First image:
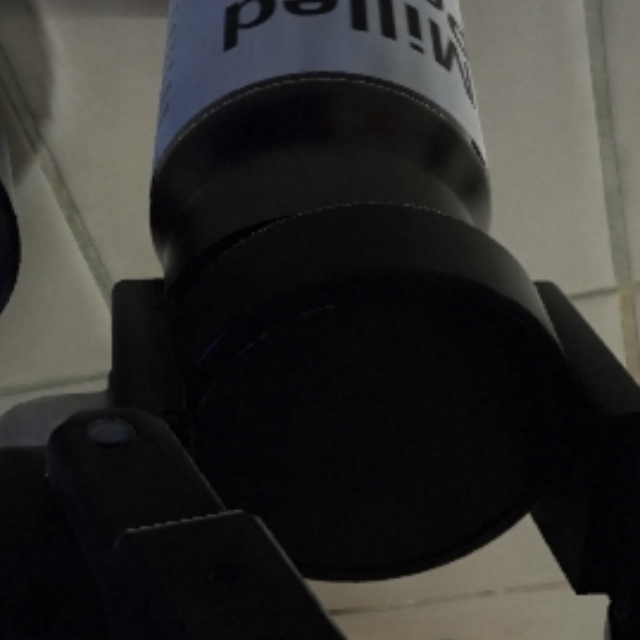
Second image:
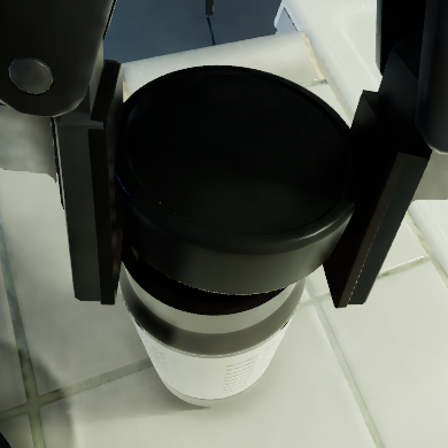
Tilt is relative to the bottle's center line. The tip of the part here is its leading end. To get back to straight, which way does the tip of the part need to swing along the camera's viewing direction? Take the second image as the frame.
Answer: Away from the camera

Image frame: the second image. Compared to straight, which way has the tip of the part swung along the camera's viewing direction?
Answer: Toward the camera

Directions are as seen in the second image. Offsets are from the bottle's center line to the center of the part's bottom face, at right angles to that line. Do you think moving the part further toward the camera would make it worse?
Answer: No

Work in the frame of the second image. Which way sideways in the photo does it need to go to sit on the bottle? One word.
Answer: left

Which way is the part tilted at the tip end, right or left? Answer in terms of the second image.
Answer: Left

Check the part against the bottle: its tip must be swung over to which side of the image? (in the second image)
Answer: Right
